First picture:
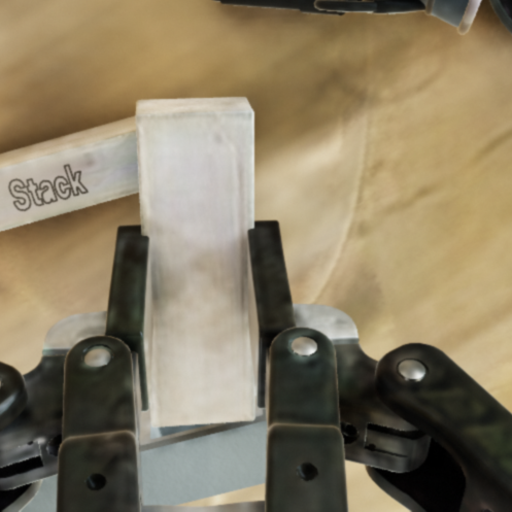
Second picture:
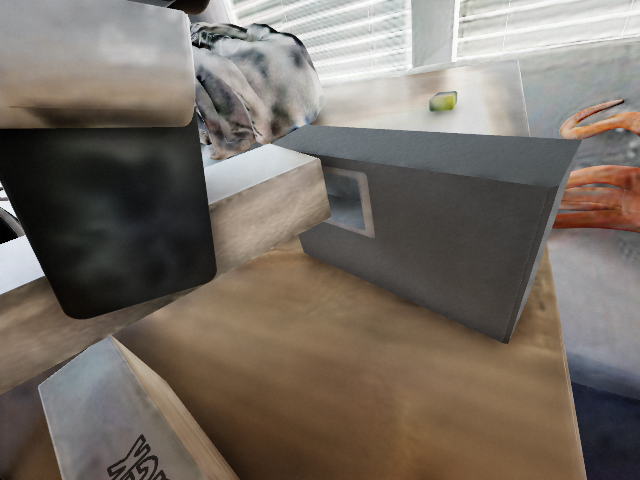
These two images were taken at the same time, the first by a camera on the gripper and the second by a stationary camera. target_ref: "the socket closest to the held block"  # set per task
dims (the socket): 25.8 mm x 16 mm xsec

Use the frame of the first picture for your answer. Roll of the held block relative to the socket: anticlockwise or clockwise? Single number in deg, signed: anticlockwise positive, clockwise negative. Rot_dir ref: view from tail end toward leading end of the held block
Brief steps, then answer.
Across its leading end, its midline runs from [151, 411] to [251, 404]
Matched to the socket, that would run from [151, 410] to [252, 405]
So it's rolled about 2° anticlockwise
So: 2
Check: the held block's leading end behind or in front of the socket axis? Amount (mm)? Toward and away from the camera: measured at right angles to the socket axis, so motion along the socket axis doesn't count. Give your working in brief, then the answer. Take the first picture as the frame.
The first picture: leading end at [201, 408], socket at [200, 410]
The second picture: leading end at [299, 177], socket at [324, 196]
Let g be the gap along the axis, d the offset away from the first picture's camera, and s the offset to the right in the first picture
s ≈ 0.6 mm
In the first picture it looks 0.5 mm out along the axis: 0.88 g + 0.47 d = 0.5
In the second picture it looks -7.7 mm across the axis (down is positive): 0.86 d - 0.51 s = -7.7
Solving: g = 5.2 mm, d = -8.6 mm
So: 8.6 mm in front
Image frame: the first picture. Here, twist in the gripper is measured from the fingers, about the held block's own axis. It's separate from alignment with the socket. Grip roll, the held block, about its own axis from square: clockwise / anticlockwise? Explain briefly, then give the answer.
Across its leading end, its midline runs from [151, 411] to [251, 404]
Square in the fingers, that would run from [151, 409] to [252, 406]
So it's rolled about 3° anticlockwise
So: anticlockwise
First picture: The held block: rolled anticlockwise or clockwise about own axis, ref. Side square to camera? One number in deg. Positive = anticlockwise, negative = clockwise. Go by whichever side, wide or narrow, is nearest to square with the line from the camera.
3
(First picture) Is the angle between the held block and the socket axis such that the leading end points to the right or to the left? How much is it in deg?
12° left
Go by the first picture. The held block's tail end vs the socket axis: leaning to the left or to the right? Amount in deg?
12° right
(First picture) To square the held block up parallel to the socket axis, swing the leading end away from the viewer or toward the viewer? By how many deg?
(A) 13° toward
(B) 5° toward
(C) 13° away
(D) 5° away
B
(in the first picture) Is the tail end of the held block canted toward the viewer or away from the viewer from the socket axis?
toward
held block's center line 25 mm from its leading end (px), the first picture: [199, 315]
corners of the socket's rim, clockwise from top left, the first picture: [152, 407], [246, 384], [251, 414], [150, 439]
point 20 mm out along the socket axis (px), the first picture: [180, 341]
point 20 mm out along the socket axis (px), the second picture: [271, 238]
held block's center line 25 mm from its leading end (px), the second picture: [206, 219]
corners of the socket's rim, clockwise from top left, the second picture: [285, 164], [357, 178], [365, 231], [300, 209]
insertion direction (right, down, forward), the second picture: [0.65, -0.58, 0.49]
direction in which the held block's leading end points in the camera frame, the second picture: [0.80, -0.45, 0.38]
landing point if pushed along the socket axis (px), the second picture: [313, 168]
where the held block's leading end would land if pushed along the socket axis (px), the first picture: [207, 426]
